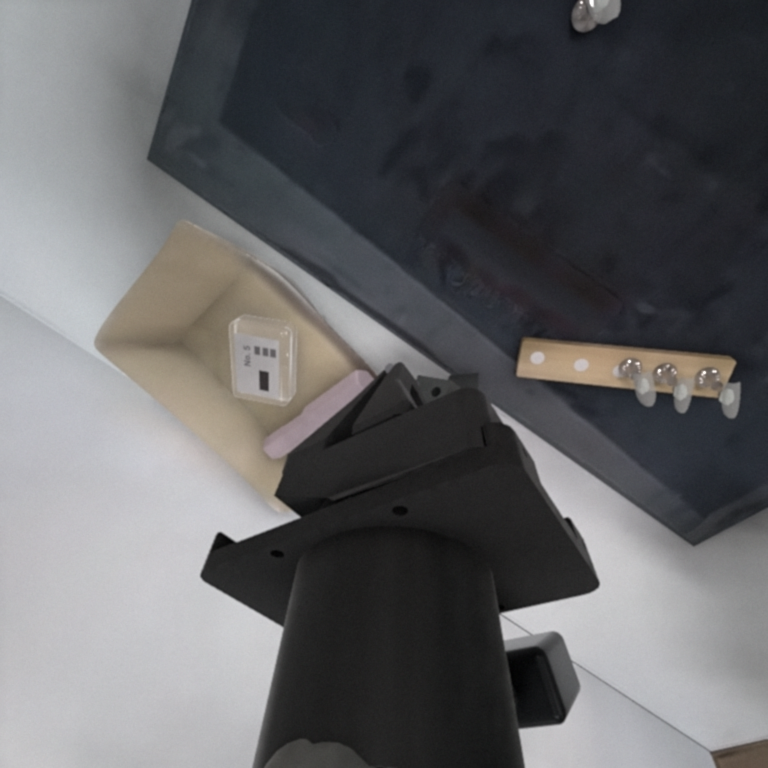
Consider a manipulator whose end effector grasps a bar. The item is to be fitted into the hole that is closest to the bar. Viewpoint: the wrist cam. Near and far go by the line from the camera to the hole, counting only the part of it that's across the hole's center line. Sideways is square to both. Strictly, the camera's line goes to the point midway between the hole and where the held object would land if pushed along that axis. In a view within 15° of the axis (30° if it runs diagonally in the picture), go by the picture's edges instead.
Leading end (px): (415, 385)
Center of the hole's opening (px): (436, 391)
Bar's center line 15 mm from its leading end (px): (401, 376)
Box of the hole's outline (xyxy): [431, 386, 440, 397]
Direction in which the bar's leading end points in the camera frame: [0.51, 0.31, 0.80]
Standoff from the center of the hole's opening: 10.3 mm
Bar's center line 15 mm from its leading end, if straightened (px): (398, 374)
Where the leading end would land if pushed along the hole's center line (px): (425, 392)
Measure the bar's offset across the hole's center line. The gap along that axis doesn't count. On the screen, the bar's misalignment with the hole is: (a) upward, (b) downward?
(b) downward
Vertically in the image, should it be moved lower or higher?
Higher
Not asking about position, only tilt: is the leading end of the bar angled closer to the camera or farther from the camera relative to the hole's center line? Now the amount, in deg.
7.4 degrees farther
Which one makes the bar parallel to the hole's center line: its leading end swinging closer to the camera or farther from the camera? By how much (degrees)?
7.4 degrees closer
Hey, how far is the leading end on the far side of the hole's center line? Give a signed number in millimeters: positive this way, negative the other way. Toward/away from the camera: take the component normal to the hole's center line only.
5.5
